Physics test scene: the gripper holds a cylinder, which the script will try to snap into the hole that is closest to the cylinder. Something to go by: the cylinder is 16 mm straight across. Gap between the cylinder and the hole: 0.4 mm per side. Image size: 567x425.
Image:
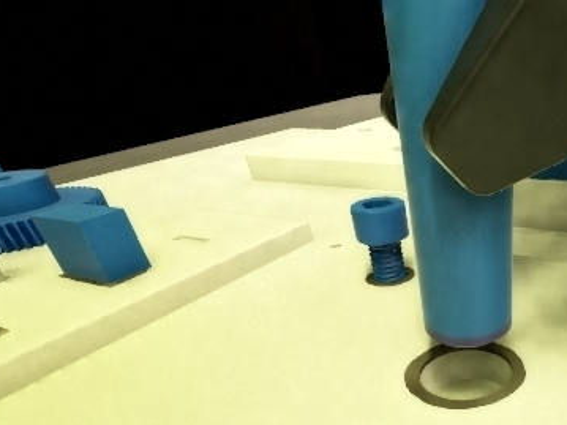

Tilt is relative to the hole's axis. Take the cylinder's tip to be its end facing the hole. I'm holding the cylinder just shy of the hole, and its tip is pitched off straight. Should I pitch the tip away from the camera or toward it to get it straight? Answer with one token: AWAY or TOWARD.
TOWARD

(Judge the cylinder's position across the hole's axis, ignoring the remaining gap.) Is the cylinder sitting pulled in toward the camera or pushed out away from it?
Pushed out away from the camera, 5 mm.

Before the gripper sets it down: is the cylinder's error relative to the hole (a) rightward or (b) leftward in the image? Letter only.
a

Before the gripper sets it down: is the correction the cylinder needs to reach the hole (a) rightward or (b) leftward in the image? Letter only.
b

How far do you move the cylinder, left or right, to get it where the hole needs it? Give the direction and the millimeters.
1 mm left
